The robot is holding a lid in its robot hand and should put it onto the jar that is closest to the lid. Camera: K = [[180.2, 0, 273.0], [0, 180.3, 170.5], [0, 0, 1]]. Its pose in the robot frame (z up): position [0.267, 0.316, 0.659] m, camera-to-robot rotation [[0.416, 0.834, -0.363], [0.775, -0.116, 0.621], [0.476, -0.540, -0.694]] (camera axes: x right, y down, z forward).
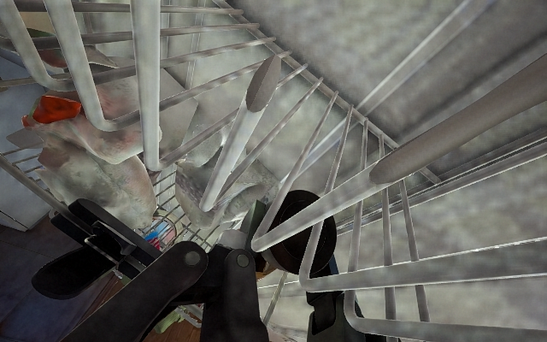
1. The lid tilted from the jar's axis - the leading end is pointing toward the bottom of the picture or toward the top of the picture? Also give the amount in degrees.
Up, 11 degrees
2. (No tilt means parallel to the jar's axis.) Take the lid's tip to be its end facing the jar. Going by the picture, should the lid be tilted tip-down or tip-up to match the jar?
tip-down
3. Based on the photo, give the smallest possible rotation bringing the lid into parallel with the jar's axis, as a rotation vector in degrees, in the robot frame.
[-11, -12, 0]
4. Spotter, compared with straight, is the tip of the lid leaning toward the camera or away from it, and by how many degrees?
Away from the camera, 12°
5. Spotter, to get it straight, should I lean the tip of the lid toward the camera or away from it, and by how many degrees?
Toward the camera, 12°
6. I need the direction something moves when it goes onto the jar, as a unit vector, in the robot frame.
[0.00, 0.00, -1.00]
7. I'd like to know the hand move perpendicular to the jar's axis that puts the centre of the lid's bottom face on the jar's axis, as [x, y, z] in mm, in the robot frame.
[-0.3, -3.5, 0.0]
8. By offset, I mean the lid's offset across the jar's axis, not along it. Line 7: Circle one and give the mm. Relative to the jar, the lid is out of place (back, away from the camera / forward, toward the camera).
Back, away from the camera, 3.5 mm
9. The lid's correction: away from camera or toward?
Toward the camera.
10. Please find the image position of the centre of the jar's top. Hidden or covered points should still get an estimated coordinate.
(261, 245)
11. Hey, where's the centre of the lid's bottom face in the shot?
(288, 230)
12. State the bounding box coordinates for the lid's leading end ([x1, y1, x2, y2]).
[255, 196, 317, 270]
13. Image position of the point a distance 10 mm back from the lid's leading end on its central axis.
(296, 230)
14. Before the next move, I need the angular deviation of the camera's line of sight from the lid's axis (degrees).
28 degrees
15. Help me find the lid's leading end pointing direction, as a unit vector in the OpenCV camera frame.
[-0.40, 0.32, 0.86]
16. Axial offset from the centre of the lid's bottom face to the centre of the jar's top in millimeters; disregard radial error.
33.0 mm
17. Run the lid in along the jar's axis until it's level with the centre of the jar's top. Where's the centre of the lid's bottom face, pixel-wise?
(265, 244)
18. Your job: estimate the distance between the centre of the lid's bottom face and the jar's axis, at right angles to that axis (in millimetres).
3.6 mm
